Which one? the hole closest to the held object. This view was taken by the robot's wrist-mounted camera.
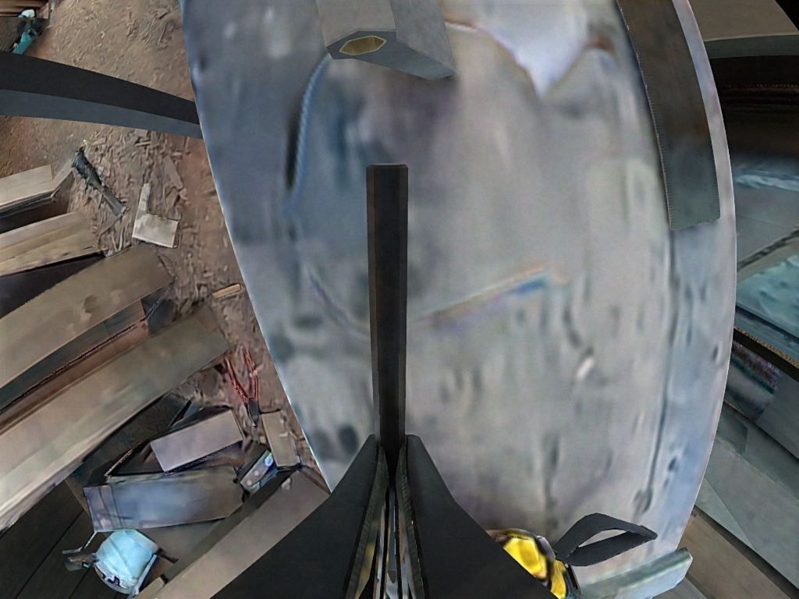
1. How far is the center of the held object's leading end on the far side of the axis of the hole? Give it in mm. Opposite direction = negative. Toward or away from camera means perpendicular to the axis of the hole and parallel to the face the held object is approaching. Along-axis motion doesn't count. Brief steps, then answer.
Leading end at [387, 163], hole at [362, 45]
Gap along the axis ≈ 25.1 mm
Pushed straight in, it lands at [360, 36]
Its miss has a component of 9.9 px nearer to the camera
Scale that way ≈ 1.98 px/mm
Offset = 9.9 / 1.98 = 5.0 mm
Answer: -5.0

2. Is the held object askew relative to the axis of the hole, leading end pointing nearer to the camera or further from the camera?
Nearer

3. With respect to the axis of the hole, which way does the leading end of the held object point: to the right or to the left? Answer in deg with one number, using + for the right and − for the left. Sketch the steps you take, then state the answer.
Leading end at [387, 163]
50 mm back along its center line: [389, 396]
If it were straight, that would be at [435, 409]
The difference has a component of 44.2 px to the left
At about 4.57 px/mm, that's 44.2 / 4.57 = 9.7 mm
Its back end leans asin(9.7 / 50) = 11° that way, so its leading end points to the right
Answer: +11

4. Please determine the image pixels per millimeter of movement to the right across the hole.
5.2

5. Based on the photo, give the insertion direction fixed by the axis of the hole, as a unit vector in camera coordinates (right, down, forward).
[-0.20, -0.94, -0.28]

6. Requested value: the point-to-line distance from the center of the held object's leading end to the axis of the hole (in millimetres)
5.0 mm

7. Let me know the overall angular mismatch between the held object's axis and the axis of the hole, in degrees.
14 degrees
